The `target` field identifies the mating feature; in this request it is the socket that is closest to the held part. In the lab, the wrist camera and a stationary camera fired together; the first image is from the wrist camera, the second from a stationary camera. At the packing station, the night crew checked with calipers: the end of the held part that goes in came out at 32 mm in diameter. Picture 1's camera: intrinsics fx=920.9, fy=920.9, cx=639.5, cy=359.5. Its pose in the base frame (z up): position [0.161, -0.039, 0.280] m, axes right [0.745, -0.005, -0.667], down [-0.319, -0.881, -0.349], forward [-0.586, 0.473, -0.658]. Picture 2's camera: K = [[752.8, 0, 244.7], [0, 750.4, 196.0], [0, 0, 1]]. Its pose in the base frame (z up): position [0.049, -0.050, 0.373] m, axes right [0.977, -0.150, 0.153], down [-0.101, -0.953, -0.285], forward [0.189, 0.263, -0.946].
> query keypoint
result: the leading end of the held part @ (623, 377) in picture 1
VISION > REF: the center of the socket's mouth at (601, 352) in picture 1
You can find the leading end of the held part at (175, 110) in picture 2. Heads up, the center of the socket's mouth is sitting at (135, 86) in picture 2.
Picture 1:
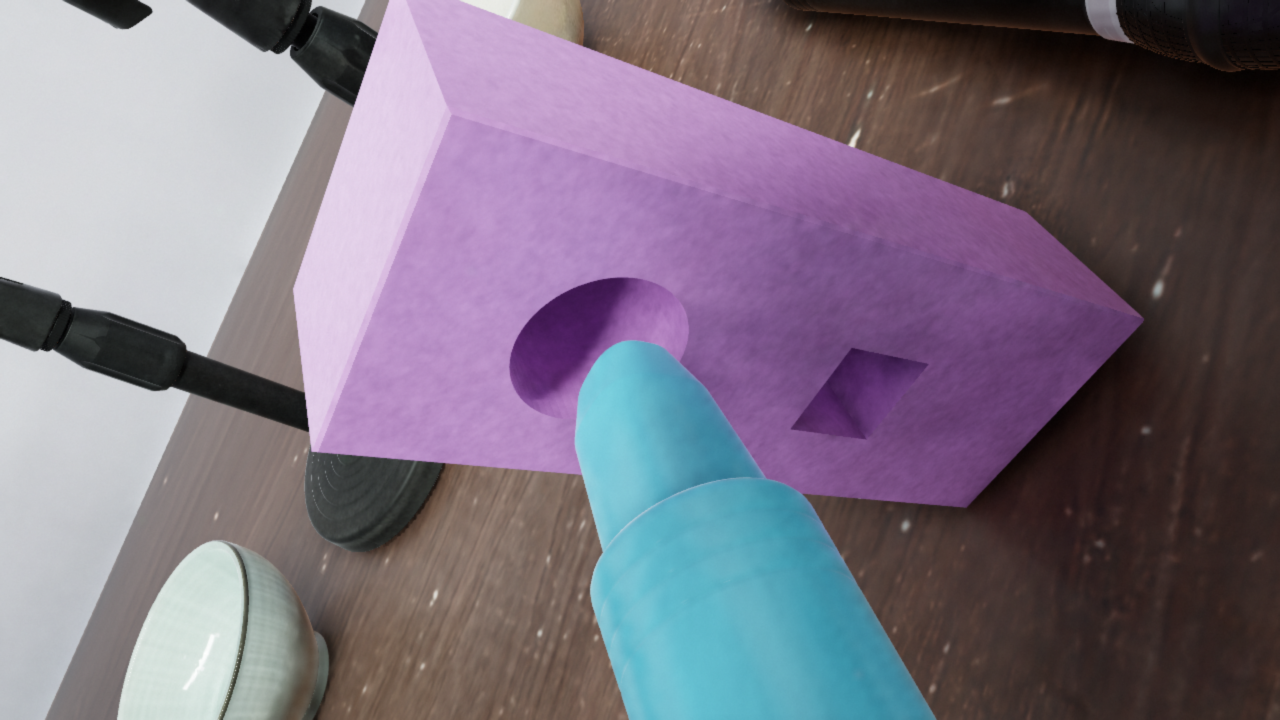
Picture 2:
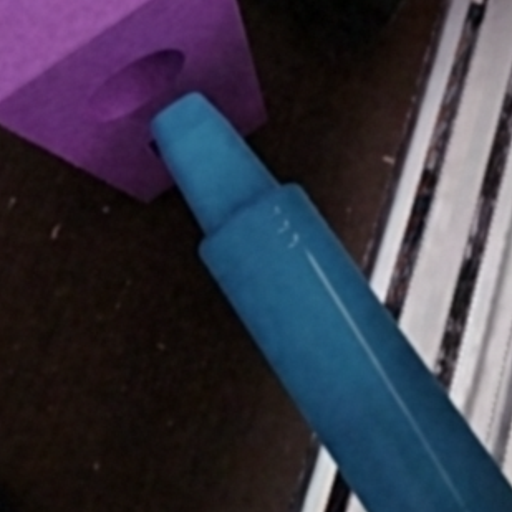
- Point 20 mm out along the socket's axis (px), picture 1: (638, 434)
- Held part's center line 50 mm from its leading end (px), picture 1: (742, 648)
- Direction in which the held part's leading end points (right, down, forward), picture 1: [-0.31, -0.66, 0.69]
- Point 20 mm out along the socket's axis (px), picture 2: (174, 144)
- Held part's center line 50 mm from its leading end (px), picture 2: (278, 262)
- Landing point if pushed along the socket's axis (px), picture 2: (149, 72)
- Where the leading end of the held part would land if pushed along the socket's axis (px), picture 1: (599, 325)
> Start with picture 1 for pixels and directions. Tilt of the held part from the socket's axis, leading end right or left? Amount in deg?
Right, 1 degree
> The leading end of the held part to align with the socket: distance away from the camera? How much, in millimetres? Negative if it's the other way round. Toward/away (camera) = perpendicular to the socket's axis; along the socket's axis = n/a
+6
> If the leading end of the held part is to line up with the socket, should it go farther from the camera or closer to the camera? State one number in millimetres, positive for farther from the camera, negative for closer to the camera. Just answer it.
+6
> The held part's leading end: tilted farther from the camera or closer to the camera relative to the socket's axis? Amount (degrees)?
Farther, 1 degree
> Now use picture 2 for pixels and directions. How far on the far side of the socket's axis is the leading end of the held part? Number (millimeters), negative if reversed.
-3
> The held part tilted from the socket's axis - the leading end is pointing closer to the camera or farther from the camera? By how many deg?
Farther, 1 degree
